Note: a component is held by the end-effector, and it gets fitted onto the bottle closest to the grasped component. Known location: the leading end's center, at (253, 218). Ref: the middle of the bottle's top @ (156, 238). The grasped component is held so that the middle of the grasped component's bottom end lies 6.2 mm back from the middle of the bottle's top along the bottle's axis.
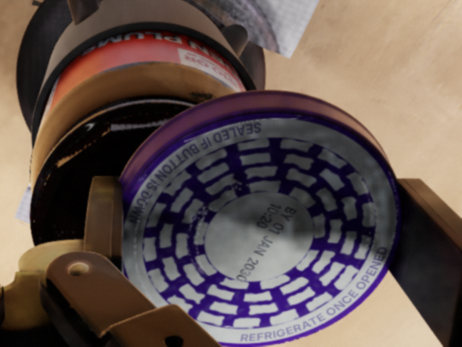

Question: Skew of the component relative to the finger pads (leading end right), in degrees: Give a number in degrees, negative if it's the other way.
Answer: 0

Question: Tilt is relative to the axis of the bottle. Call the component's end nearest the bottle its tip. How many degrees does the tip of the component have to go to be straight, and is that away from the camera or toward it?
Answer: 7°, away from the camera

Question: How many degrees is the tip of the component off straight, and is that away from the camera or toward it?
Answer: 7°, toward the camera

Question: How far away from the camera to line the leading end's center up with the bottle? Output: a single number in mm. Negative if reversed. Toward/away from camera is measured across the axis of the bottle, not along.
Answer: 3.5

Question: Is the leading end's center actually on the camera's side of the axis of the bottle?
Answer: Yes

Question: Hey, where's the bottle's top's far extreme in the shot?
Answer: (180, 338)

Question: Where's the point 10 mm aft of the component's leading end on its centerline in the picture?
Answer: (261, 244)

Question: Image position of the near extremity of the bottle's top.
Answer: (130, 125)

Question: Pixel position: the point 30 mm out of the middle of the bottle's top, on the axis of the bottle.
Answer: (162, 310)

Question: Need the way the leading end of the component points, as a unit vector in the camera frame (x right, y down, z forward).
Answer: [-0.06, -0.46, 0.89]

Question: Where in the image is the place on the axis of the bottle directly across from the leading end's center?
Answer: (157, 251)

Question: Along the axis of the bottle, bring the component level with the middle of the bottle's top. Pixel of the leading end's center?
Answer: (249, 206)

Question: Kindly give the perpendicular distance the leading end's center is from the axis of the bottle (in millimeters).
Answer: 24.0
